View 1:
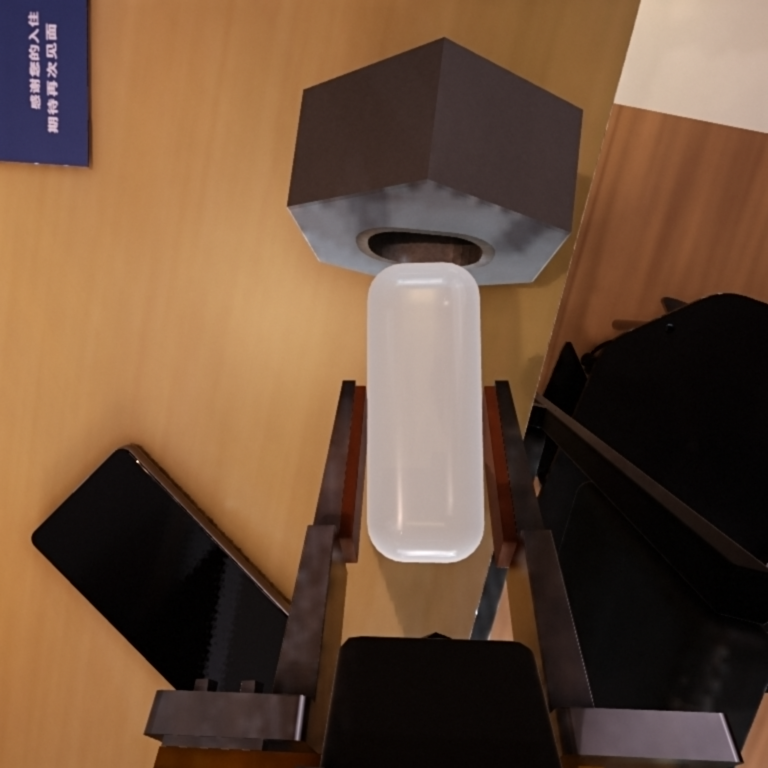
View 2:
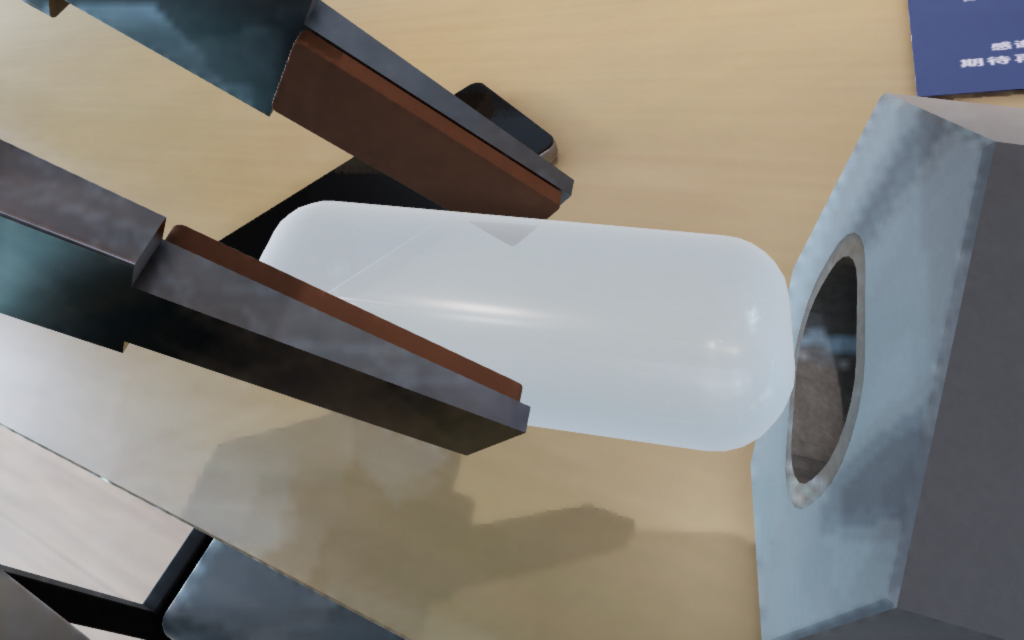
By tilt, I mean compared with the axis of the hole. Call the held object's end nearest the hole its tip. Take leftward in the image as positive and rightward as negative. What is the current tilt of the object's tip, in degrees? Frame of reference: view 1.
7.2°
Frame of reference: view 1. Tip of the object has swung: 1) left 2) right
1
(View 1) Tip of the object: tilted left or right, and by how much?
Left by 7.2°
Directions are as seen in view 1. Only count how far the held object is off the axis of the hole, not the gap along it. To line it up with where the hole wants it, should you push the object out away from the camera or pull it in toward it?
Push out
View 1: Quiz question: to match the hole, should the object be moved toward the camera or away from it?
Away from it
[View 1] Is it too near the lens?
Yes
